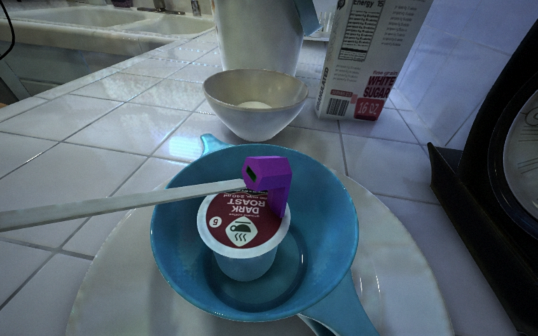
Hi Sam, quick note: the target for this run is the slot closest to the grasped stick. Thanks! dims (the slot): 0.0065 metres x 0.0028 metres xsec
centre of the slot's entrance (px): [251, 173]
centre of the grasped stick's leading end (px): [243, 183]
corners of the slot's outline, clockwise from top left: [248, 166], [256, 176], [253, 181], [246, 171]
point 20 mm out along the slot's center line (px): [203, 178]
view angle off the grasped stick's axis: 58.3 degrees
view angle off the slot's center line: 56.0 degrees
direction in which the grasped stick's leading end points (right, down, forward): [0.77, -0.08, 0.63]
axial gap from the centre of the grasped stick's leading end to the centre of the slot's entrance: 4.9 mm
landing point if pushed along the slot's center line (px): [254, 182]

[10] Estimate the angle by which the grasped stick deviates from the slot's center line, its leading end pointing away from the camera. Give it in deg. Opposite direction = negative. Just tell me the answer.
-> 0.1

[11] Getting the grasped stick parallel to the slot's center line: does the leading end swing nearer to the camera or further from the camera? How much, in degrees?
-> nearer, 0.1 degrees

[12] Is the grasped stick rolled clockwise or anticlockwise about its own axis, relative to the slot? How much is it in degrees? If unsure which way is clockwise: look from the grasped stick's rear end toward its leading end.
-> Can't tell exactly from this view: somewhere between 5.0 degrees clockwise and 29.0 degrees anticlockwise. A closer look or another angle would help.
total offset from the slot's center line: 3.8 mm
